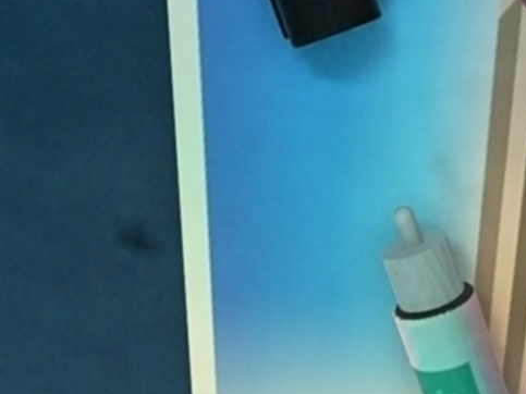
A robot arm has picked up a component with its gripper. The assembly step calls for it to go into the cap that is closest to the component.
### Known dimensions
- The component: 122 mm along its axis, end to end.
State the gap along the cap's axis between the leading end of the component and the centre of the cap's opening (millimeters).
30
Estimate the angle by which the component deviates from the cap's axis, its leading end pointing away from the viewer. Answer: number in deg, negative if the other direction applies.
-3
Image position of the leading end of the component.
(400, 205)
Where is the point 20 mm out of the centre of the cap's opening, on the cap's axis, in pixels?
(377, 145)
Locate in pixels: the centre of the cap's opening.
(338, 33)
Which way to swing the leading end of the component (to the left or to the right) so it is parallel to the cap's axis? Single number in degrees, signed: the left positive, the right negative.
0
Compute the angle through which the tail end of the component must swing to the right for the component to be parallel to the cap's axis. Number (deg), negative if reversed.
0
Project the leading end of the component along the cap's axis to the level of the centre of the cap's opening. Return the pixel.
(340, 32)
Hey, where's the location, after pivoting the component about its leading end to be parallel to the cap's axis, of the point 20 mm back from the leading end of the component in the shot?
(435, 306)
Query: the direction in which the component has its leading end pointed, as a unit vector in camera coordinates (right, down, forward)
[-0.31, -0.86, -0.41]
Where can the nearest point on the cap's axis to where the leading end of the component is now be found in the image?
(396, 199)
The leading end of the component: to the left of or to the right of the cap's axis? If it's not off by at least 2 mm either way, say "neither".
neither
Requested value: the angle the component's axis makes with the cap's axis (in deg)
3
